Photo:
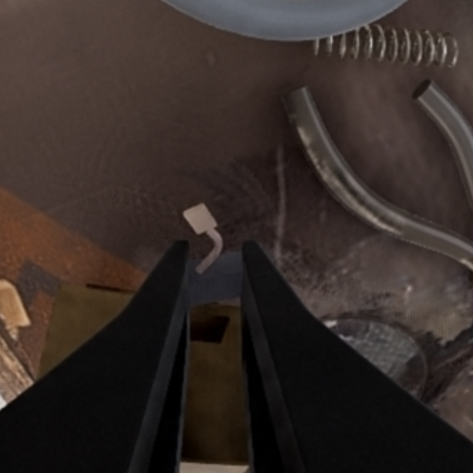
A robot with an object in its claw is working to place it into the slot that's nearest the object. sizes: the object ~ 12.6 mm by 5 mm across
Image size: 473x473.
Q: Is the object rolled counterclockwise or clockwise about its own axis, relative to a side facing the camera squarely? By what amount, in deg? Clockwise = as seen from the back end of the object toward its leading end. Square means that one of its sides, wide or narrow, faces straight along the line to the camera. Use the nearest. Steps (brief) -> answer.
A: Across its leading end, its midline runs from (186, 297) to (243, 286)
Square to the camera, that would run from (185, 293) to (244, 290)
So it's rolled about 10° counterclockwise
Answer: counterclockwise, 10°
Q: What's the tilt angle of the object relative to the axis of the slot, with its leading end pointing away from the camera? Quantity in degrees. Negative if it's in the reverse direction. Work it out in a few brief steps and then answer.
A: Leading end at (215, 292)
20 mm back along its center line: (212, 236)
If it were straight, that would be at (231, 232)
The difference has a component of 7.7 px towards the camera
At about 4.09 px/mm, that's 7.7 / 4.09 = 1.9 mm
Its back end leans asin(1.9 / 20) = 5° that way, so its leading end points away from the camera
Answer: 5
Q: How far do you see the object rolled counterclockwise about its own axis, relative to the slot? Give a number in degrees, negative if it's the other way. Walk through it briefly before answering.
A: Across its leading end, its midline runs from (186, 297) to (243, 286)
Matched to the slot, that would run from (185, 292) to (244, 292)
So it's rolled about 14° counterclockwise
Answer: 14
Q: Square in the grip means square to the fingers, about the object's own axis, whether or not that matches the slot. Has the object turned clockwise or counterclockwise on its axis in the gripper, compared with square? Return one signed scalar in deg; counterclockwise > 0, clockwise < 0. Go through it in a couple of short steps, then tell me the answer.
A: Across its leading end, its midline runs from (186, 297) to (243, 286)
Square in the fingers, that would run from (185, 292) to (244, 291)
So it's rolled about 12° counterclockwise
Answer: 12
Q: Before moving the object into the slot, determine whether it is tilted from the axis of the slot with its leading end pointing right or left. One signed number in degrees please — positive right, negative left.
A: 9
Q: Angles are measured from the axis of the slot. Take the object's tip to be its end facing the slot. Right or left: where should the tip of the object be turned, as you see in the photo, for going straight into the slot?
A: left
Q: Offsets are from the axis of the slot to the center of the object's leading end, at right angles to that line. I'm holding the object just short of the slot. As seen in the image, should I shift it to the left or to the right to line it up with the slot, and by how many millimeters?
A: To the left, 1.8 mm
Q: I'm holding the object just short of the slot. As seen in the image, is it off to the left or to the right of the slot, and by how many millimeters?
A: To the right, 1.8 mm
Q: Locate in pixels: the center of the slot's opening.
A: (197, 327)
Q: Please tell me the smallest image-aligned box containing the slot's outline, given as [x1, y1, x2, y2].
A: [163, 310, 230, 344]
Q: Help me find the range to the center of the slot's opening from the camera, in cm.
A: 13.3 cm
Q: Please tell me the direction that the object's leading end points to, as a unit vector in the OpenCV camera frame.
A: [0.04, 0.78, 0.63]
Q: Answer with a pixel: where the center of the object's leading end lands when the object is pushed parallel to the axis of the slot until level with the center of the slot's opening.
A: (205, 328)
